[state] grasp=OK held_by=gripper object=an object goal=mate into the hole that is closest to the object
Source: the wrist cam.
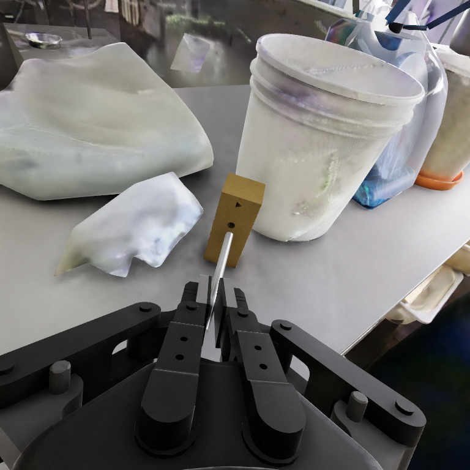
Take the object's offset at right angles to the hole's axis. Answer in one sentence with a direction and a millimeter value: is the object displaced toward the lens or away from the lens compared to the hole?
It is displaced 4.6 mm toward the lens.
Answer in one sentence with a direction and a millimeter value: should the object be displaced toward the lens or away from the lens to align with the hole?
It should be displaced 4.6 mm away from the lens.
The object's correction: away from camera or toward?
Away from the camera.
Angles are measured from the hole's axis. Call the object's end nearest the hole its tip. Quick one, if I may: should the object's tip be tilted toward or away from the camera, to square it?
Toward
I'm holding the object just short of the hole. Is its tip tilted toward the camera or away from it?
Away from the camera.
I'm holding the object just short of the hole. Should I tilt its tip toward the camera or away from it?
Toward the camera.
